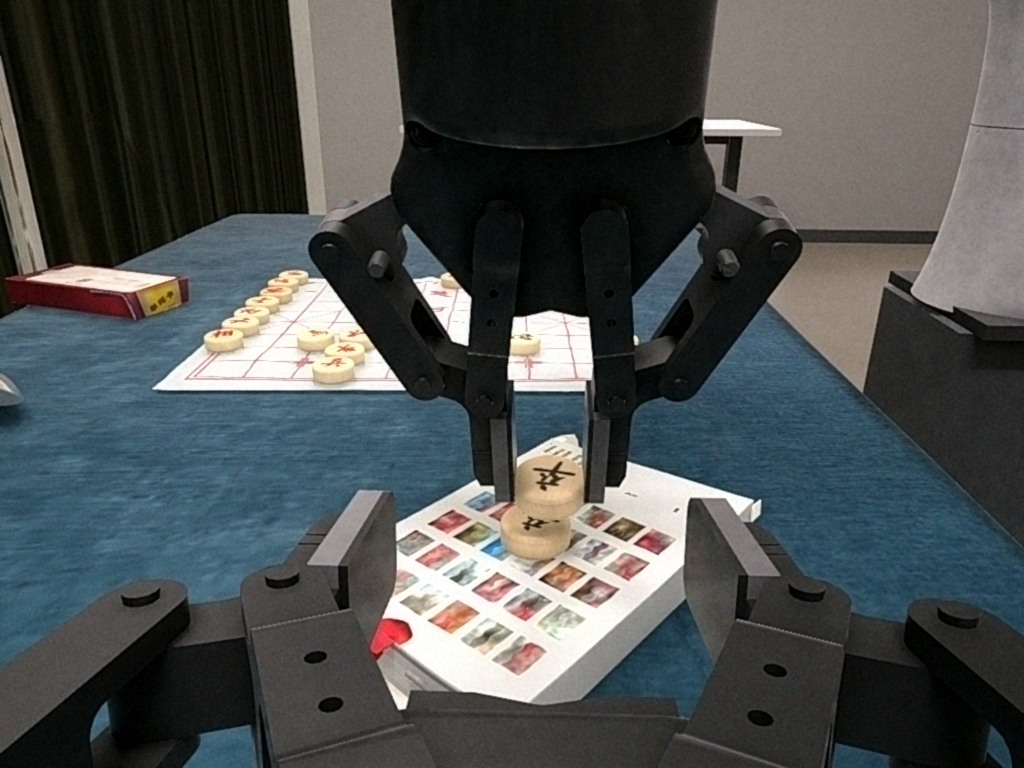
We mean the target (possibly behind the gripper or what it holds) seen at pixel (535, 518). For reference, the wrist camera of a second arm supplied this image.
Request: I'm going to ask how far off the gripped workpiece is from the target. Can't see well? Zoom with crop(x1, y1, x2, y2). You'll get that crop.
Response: crop(450, 460, 600, 610)
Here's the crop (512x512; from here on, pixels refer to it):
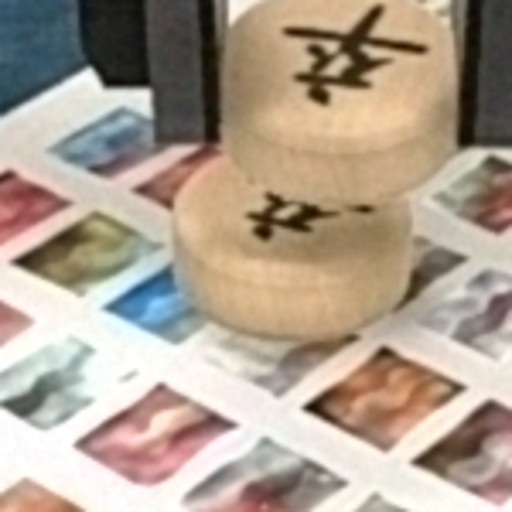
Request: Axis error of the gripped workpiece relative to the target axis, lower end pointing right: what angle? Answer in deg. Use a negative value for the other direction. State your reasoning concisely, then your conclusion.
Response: Lower end at [338, 128]
10 mm back along its center line: [339, 52]
If it were straight, that would be at [341, 42]
The difference has a component of 1.9 px left
At about 9.96 px/mm, that's 1.9 / 9.96 = 0.2 mm
Its back end leans asin(0.2 / 10) = 1° that way, so its lower end points right
So: 1
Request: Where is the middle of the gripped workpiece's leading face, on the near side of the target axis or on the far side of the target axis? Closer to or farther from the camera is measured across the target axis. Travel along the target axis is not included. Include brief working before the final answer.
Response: Lower end at [338, 128], target at [292, 200]
Gap along the axis ≈ 11.4 mm
Pushed straight on, it lands at [336, 223]
Its miss has a component of 21.4 px to the near side
Scale that way ≈ 5.26 px/mm
Offset = 21.4 / 5.26 = 4.1 mm
So: near side
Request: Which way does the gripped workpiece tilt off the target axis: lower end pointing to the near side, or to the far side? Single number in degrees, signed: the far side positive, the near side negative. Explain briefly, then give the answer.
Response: Lower end at [338, 128]
10 mm back along its center line: [339, 52]
If it were straight, that would be at [341, 42]
The difference has a component of 8.6 px to the near side
At about 4.89 px/mm, that's 8.6 / 4.89 = 1.8 mm
Its back end leans asin(1.8 / 10) = 10° that way, so its lower end points to the far side
So: 10
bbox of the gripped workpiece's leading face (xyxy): [215, 49, 463, 214]
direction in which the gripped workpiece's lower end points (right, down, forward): [0.02, 0.84, 0.54]
